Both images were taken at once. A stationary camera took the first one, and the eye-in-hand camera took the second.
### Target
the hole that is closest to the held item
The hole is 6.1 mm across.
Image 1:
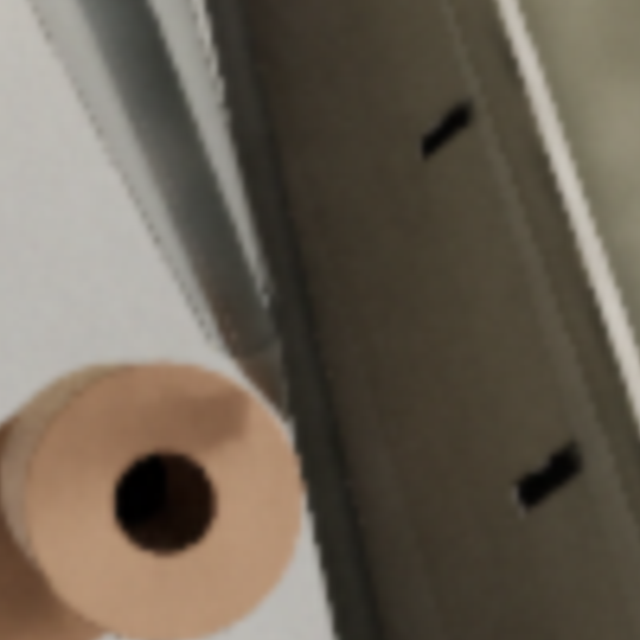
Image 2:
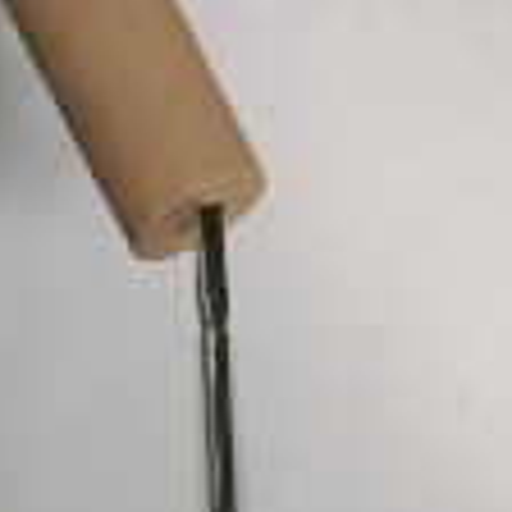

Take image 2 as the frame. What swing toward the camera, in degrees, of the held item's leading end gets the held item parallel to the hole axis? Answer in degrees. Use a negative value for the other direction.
+6.0

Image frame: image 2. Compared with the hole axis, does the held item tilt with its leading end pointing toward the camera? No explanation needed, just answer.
No

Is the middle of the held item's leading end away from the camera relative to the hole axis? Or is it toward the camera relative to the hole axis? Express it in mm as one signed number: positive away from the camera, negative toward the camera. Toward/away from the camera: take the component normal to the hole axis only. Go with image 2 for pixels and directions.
-8.6

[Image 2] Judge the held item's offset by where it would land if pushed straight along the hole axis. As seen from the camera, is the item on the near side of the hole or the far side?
near

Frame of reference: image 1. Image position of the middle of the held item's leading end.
[276, 404]

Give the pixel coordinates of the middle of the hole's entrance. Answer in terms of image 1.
[165, 503]

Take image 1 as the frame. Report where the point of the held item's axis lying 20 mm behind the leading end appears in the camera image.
[227, 281]

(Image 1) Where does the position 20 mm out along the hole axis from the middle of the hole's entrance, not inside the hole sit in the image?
[203, 522]

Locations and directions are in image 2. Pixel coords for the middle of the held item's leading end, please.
[208, 206]

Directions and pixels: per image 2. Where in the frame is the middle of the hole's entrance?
[200, 218]

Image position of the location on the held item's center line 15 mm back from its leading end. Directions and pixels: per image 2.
[215, 350]

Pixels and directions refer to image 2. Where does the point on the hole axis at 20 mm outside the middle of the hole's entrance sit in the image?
[285, 382]

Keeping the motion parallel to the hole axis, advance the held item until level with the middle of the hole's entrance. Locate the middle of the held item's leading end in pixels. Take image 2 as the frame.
[199, 189]

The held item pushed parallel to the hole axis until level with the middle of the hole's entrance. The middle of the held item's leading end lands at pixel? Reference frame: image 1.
[271, 403]
